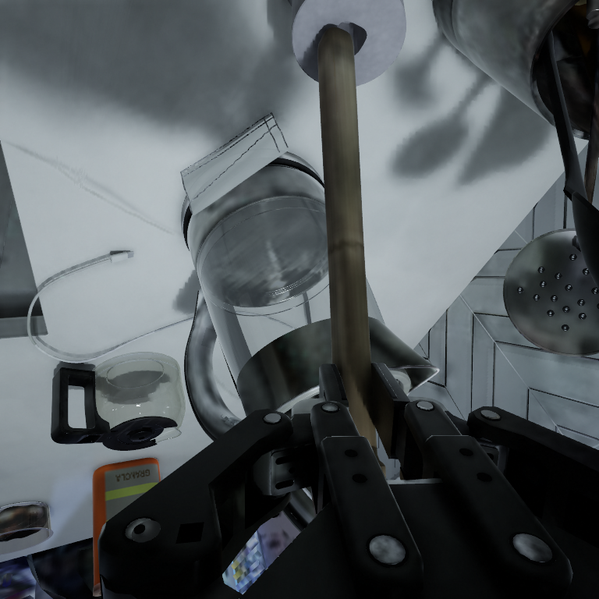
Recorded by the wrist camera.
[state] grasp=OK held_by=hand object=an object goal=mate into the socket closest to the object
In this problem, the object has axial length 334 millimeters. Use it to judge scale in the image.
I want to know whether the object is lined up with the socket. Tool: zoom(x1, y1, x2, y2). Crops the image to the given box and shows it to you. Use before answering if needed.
zoom(260, 0, 420, 160)
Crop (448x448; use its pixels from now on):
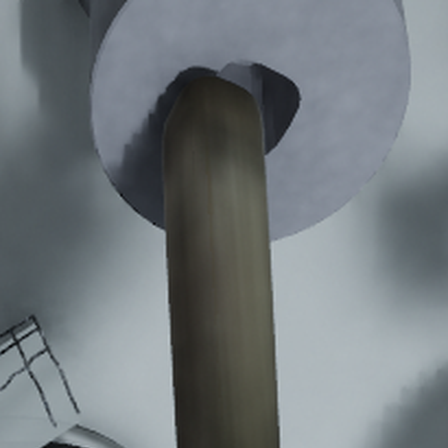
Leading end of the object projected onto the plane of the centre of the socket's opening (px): (210, 100)
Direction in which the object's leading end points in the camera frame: [0.00, -0.94, 0.35]
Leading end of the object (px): (211, 112)
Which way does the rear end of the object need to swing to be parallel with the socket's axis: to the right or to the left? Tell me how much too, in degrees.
0 degrees
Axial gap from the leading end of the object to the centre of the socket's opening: 3.8 mm
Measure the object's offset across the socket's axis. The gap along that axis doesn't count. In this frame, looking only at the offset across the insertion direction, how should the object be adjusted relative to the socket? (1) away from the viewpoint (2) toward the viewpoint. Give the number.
1
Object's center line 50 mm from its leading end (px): (219, 293)
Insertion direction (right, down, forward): [0.00, -0.93, 0.37]
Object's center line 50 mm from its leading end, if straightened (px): (219, 288)
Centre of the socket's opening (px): (247, 111)
